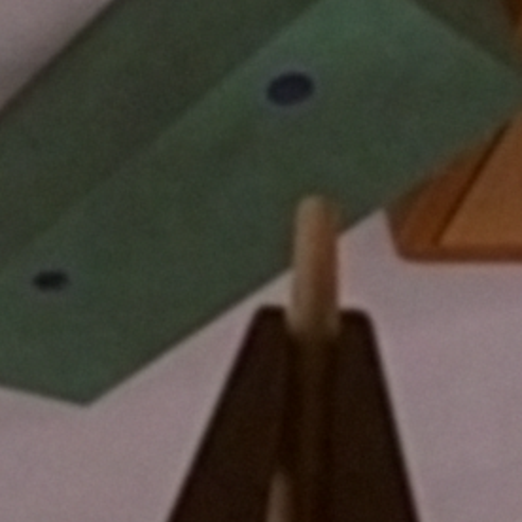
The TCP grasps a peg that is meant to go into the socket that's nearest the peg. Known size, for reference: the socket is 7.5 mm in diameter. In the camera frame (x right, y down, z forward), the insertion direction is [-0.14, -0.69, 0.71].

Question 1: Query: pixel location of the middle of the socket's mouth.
(290, 89)
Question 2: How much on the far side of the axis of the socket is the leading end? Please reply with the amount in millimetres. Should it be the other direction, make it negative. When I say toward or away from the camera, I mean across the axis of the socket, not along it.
0
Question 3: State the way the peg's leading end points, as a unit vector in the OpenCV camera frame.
[0.08, -0.71, 0.70]
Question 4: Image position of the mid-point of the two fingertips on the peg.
(315, 328)
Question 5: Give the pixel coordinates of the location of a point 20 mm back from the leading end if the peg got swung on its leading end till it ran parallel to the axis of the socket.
(350, 351)
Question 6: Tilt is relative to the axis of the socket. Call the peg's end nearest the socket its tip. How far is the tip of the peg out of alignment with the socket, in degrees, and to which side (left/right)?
12 degrees, right
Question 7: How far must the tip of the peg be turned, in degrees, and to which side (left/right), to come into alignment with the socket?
12 degrees, left
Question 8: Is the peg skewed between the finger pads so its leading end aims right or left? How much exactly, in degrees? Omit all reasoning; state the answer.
1° left
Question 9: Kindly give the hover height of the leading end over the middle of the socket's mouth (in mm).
21
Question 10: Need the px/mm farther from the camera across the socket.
4.5
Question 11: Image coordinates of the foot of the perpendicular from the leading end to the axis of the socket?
(316, 206)
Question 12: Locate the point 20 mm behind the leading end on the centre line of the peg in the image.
(312, 354)
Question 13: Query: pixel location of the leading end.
(318, 207)
